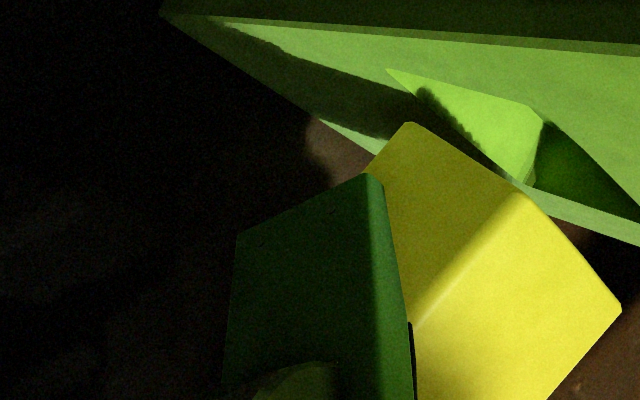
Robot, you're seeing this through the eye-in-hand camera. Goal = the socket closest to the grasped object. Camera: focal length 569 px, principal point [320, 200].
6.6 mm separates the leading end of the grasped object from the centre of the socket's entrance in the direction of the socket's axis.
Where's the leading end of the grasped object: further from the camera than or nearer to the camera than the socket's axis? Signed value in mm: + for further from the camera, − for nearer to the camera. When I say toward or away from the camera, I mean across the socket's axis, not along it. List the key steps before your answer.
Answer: Leading end at [521, 214], socket at [527, 153]
Gap along the axis ≈ 6.6 mm
Pushed straight in, it lands at [543, 171]
Its miss has a component of 10.8 px further from the camera
Scale that way ≈ 1.71 px/mm
Offset = 10.8 / 1.71 = 6.3 mm
Final answer: 6.3

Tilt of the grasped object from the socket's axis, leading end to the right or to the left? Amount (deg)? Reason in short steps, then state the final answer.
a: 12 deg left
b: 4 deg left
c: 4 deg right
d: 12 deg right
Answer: Leading end at [521, 214]
20 mm back along its center line: [429, 325]
If it were straight, that would be at [455, 342]
The difference has a component of 30.7 px to the left
At about 7.5 px/mm, that's 30.7 / 7.5 = 4.1 mm
Its tail end leans asin(4.1 / 20) = 12° that way, so its leading end points to the right
Final answer: d

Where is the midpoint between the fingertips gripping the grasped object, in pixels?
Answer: [390, 268]

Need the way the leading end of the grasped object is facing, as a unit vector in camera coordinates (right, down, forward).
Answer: [0.63, -0.78, -0.04]

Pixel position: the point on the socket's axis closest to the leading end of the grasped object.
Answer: [503, 198]
